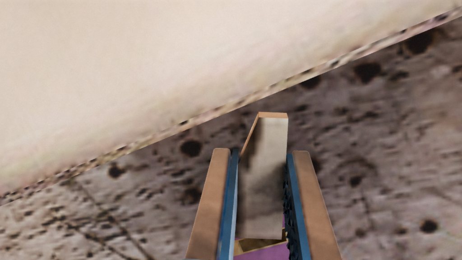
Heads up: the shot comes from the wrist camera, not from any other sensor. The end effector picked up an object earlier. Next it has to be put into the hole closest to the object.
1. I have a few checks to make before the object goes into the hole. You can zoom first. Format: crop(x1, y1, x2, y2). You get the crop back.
crop(110, 30, 340, 260)
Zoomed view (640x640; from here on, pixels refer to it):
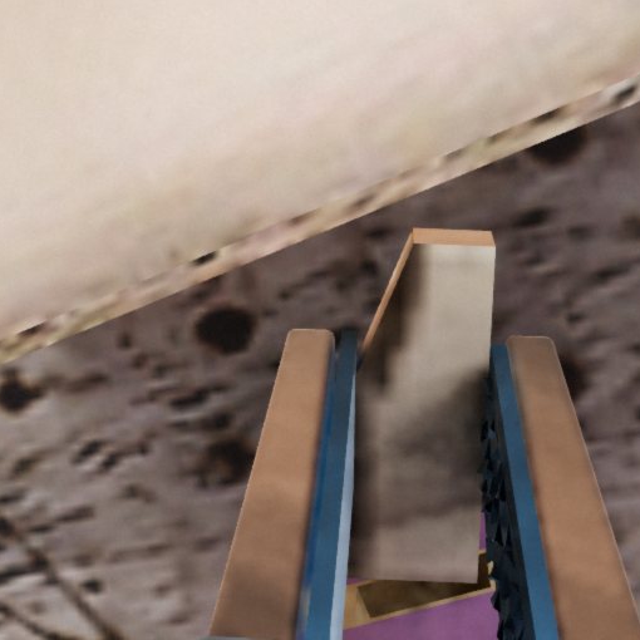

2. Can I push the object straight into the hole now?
No. Swing the object's back end 20° left and 5° away from the camera, pivoting on its leading end. Then push it straight in.
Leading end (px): [411, 567]
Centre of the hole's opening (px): [421, 586]
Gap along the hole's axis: 0.0035 m
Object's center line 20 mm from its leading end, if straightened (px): [363, 450]
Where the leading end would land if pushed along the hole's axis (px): [419, 587]
